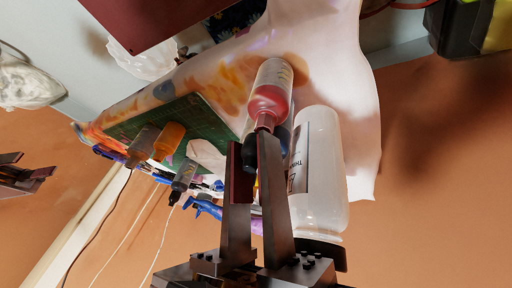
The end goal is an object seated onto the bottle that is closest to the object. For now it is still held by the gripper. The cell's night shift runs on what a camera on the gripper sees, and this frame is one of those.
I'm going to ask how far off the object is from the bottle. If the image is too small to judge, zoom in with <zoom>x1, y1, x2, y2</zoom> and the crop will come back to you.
<zoom>210, 100, 310, 200</zoom>
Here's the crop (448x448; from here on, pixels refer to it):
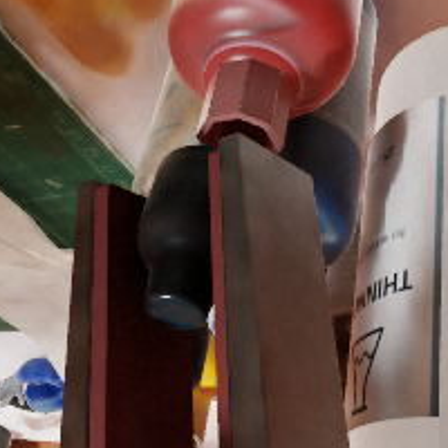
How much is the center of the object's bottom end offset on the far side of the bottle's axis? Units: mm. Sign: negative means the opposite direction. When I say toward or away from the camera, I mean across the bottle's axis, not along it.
+5
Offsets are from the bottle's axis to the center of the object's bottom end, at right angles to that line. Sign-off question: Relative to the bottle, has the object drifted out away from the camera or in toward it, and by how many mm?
Out away from the camera, 5 mm
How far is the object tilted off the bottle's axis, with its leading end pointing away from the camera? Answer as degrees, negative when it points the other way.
+4.9
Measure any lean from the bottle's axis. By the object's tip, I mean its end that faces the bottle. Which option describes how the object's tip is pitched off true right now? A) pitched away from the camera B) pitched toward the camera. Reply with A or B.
A
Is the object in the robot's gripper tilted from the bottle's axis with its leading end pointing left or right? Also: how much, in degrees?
1.3° right
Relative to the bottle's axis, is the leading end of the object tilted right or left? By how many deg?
1.3° right
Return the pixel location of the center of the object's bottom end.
x=212, y=182
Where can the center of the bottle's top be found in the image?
x=238, y=141
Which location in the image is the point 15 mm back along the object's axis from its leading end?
x=193, y=253
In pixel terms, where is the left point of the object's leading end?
x=157, y=169
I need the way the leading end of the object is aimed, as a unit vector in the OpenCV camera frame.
[0.20, -0.76, 0.61]
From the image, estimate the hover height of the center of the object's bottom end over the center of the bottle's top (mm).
6
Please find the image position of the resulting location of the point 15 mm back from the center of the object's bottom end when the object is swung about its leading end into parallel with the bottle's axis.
x=194, y=258
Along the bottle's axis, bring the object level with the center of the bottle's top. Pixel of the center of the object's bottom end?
x=217, y=156
